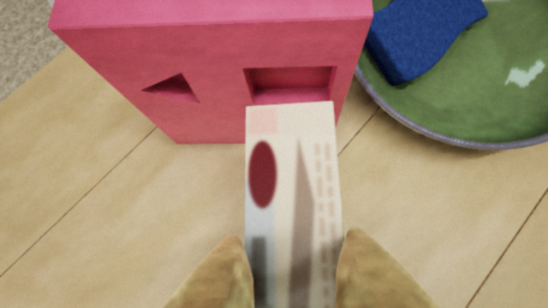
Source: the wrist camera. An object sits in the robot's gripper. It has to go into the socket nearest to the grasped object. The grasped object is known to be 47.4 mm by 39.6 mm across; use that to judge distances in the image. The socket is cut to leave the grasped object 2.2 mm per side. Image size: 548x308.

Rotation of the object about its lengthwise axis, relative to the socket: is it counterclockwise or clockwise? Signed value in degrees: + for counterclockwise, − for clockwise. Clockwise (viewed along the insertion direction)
3

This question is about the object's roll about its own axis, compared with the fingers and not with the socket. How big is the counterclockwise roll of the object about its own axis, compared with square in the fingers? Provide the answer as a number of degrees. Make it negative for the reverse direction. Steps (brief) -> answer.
Across its leading end, its midline runs from [251, 119] to [330, 114]
Square in the fingers, that would run from [251, 119] to [330, 115]
So it's rolled about 2° counterclockwise
Answer: 2

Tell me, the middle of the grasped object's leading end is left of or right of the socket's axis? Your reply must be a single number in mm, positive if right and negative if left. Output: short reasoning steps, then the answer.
Leading end at [290, 117], socket at [290, 87]
Gap along the axis ≈ 18.9 mm
Pushed straight in, it lands at [290, 89]
Its miss has a component of 0.6 px right
Scale that way ≈ 1.63 px/mm
Offset = 0.6 / 1.63 = 0.4 mm
Answer: 0.4

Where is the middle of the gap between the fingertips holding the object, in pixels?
[293, 233]

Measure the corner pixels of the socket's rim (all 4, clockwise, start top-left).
[242, 68], [337, 65], [329, 103], [252, 104]

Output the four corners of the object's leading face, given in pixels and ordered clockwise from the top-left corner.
[245, 105], [333, 100], [328, 126], [257, 130]

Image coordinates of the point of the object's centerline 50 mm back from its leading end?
[293, 200]

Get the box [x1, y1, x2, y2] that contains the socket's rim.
[242, 65, 337, 104]

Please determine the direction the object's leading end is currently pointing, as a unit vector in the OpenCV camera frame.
[-0.02, -0.96, 0.29]

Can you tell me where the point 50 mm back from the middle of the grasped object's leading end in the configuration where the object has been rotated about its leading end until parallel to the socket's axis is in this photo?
[291, 200]
